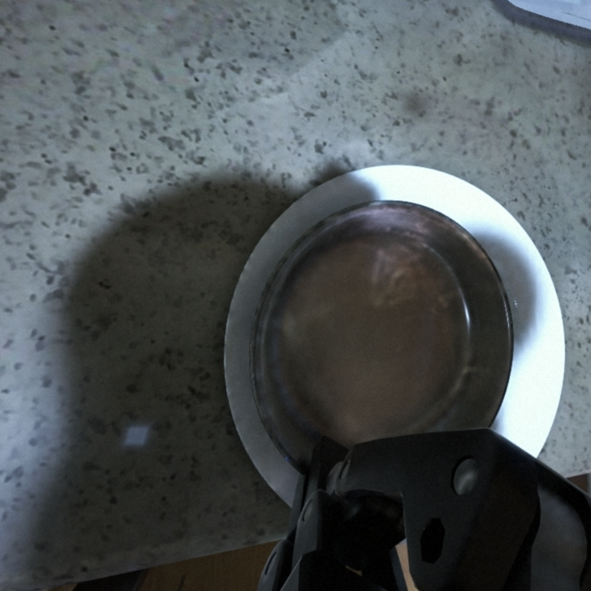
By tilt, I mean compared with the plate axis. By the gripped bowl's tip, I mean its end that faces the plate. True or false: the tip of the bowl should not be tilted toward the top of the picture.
True
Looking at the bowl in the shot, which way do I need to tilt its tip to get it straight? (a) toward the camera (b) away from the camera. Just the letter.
b
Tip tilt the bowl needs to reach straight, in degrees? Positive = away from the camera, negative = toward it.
+6°
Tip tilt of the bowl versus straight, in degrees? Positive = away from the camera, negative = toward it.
-6°
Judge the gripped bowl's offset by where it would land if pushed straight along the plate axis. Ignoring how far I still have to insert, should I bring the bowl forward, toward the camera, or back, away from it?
I should bring it back.
